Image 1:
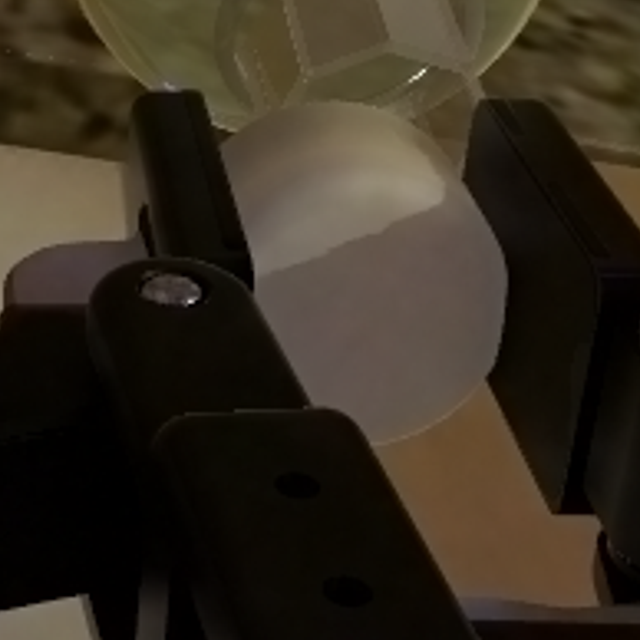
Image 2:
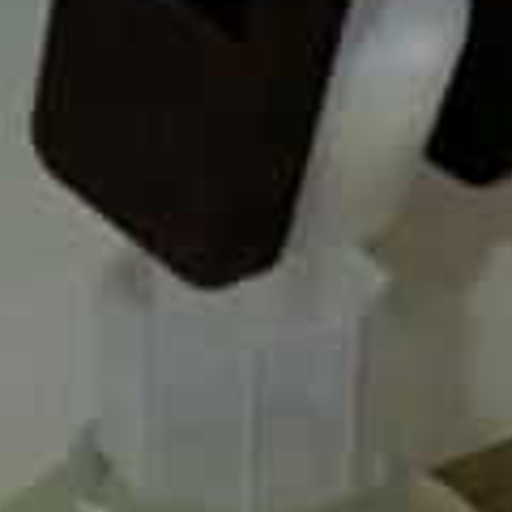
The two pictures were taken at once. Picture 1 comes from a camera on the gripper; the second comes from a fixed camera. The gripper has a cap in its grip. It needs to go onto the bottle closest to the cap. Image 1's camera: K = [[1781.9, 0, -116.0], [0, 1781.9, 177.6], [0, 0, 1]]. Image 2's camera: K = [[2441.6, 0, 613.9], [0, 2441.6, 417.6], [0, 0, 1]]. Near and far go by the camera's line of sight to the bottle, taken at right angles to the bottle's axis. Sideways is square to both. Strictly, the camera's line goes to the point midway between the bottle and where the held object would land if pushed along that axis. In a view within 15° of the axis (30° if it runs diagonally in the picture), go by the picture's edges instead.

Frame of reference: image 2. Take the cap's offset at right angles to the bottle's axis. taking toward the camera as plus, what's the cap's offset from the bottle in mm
-8.8 mm

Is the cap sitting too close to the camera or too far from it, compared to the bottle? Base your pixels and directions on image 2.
Too far

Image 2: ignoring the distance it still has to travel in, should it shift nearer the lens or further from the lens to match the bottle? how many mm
nearer the lens, 8.8 mm

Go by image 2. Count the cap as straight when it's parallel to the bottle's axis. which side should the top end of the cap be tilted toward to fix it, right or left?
left

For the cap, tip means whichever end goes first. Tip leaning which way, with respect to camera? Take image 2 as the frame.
Away from the camera.
